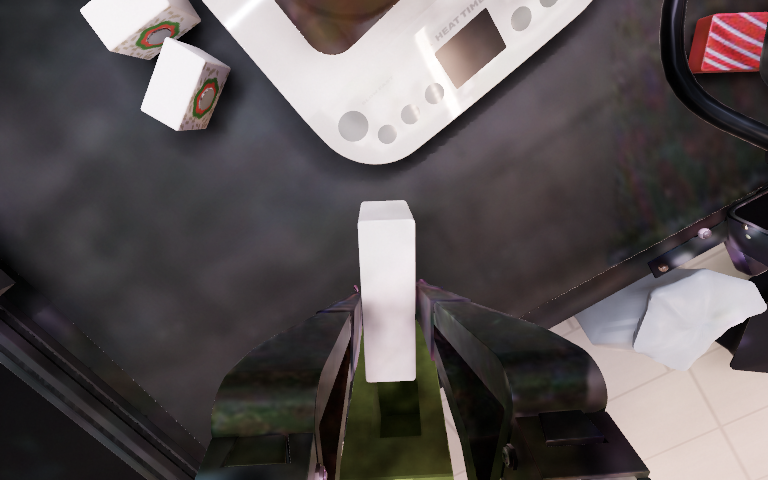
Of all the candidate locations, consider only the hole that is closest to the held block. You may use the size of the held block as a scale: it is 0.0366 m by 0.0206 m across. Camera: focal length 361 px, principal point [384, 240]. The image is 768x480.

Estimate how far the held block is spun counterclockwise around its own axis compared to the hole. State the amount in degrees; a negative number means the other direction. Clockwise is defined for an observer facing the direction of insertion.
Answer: 4

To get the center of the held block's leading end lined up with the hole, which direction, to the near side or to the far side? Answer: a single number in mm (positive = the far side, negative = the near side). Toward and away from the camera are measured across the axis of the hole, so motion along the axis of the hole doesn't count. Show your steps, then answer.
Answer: Leading end at [389, 355], hole at [395, 403]
Gap along the axis ≈ 22.3 mm
Pushed straight in, it lands at [394, 394]
Its miss has a component of 8.7 px to the far side
Scale that way ≈ 1.57 px/mm
Offset = 8.7 / 1.57 = 5.5 mm
Answer: -5.5

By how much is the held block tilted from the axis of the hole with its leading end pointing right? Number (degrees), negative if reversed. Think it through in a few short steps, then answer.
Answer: Leading end at [389, 355]
50 mm back along its center line: [386, 252]
If it were straight, that would be at [375, 254]
The difference has a component of 10.6 px right
At about 2.4 px/mm, that's 10.6 / 2.4 = 4.4 mm
Its back end leans asin(4.4 / 50) = 5° that way, so its leading end points left
Answer: -5

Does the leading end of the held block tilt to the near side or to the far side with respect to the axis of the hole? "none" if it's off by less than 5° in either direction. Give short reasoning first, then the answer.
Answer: Leading end at [389, 355]
50 mm back along its center line: [386, 252]
If it were straight, that would be at [375, 254]
The difference has a component of 1.2 px to the far side
At about 0.86 px/mm, that's 1.2 / 0.86 = 1.4 mm
Its back end leans asin(1.4 / 50) = 2° that way, so its leading end points to the near side
Answer: none
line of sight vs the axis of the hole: 47°
